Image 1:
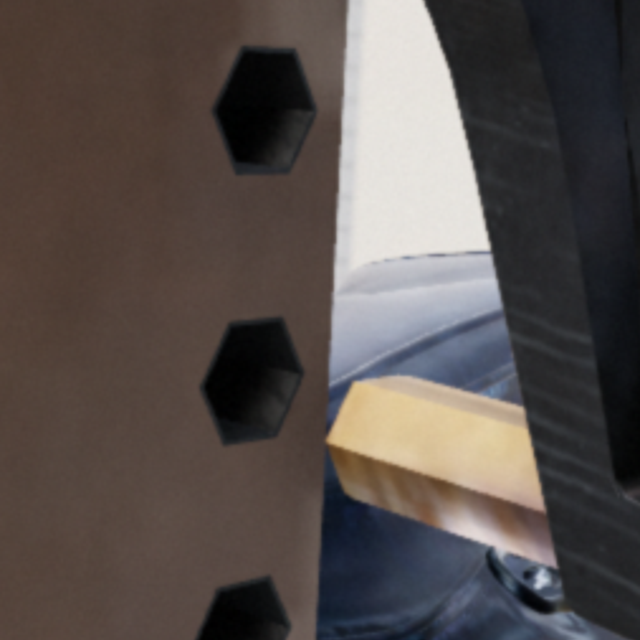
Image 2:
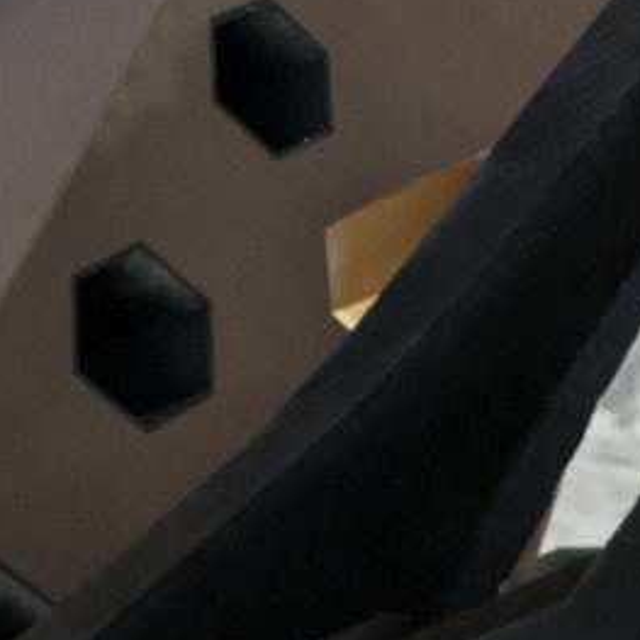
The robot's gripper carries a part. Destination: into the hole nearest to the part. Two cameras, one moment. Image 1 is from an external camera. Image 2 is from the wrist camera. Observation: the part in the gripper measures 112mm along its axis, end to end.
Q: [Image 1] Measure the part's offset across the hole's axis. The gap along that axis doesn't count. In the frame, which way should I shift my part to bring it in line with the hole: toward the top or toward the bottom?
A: top

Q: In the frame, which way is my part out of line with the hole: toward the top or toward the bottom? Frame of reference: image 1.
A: bottom

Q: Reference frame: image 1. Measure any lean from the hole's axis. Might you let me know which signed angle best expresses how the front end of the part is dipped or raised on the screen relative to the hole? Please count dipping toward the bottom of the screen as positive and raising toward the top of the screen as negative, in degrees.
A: -1.9°

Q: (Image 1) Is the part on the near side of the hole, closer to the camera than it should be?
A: Yes

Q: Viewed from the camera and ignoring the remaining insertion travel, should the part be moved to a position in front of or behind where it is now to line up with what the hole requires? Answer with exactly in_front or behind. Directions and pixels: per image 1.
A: behind
